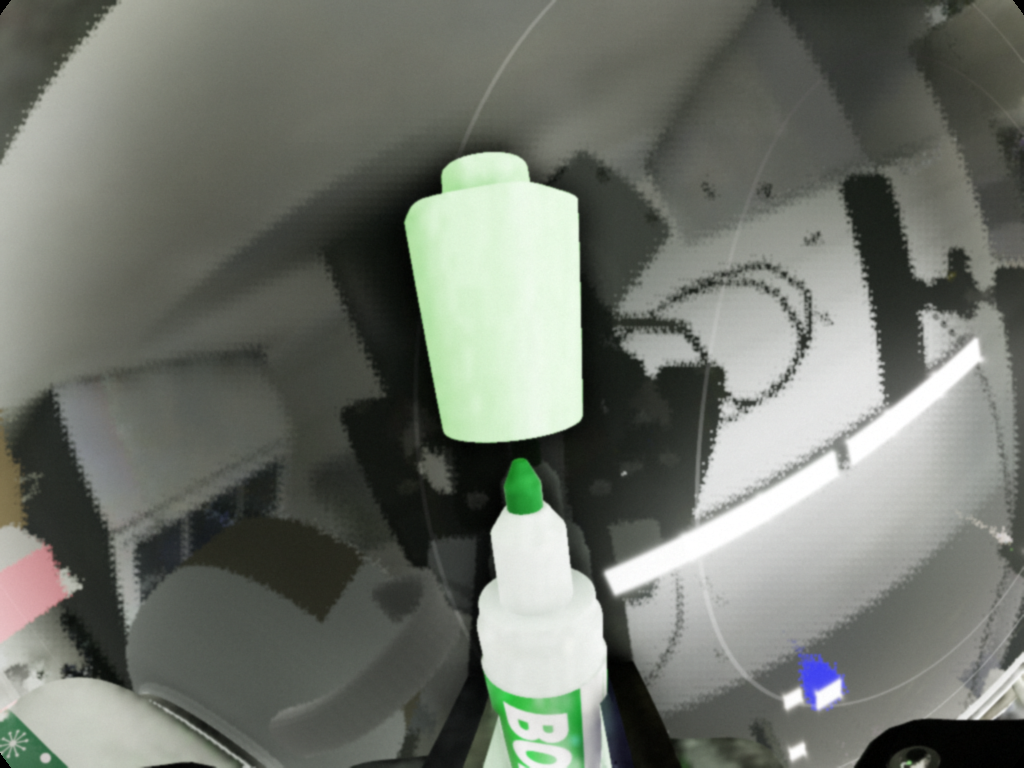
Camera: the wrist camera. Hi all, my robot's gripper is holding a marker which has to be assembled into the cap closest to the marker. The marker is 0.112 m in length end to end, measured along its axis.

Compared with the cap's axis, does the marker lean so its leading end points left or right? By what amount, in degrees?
left, 1 degree

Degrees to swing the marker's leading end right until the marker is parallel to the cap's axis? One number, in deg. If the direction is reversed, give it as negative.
+1

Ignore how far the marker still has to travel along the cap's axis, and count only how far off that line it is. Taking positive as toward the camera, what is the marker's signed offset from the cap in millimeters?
-1.6 mm

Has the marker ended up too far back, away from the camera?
Yes

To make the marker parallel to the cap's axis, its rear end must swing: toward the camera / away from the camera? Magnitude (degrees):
0 degrees

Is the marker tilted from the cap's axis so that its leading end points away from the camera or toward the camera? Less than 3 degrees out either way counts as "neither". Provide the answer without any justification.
neither
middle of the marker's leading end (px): [519, 459]
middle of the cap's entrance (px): [512, 421]
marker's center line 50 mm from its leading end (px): [553, 729]
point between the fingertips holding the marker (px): [553, 717]
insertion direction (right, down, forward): [-0.11, -0.98, -0.15]
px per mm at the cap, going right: 9.2
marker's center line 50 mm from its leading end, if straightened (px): [550, 728]
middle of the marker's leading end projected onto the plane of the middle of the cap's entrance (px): [514, 418]
